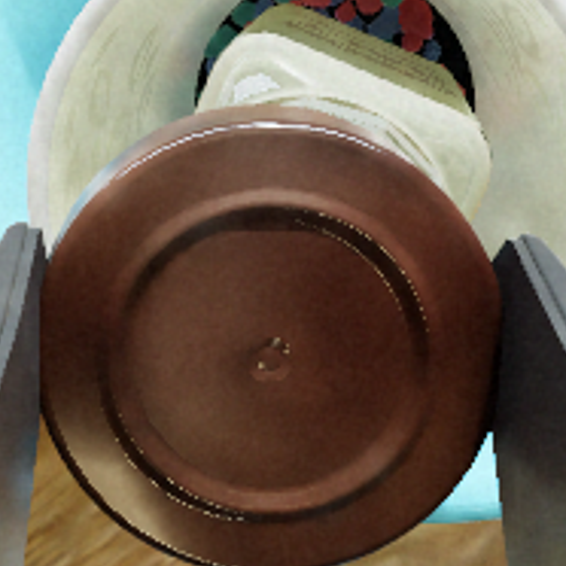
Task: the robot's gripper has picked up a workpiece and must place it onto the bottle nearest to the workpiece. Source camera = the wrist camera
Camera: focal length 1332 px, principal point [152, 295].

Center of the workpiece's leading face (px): [260, 325]
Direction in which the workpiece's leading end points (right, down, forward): [0.01, -0.25, 0.97]
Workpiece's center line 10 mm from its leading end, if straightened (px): [252, 357]
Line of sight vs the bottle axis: 14.7 degrees
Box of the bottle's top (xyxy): [150, 107, 460, 406]
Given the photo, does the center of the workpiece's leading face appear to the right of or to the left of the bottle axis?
Left
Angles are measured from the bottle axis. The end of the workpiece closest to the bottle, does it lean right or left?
It leans left.
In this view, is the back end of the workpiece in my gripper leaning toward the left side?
No
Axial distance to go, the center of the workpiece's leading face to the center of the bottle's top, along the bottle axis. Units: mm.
Hard to tell when looking along the axis: roughly 27 to 45 mm. A look from the side would help.
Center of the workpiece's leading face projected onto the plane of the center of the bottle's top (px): [280, 244]
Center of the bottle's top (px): [302, 262]
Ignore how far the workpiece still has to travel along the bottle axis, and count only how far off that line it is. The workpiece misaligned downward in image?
No
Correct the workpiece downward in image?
Yes
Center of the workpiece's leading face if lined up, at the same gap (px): [286, 347]
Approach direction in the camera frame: [0.15, -0.27, 0.95]
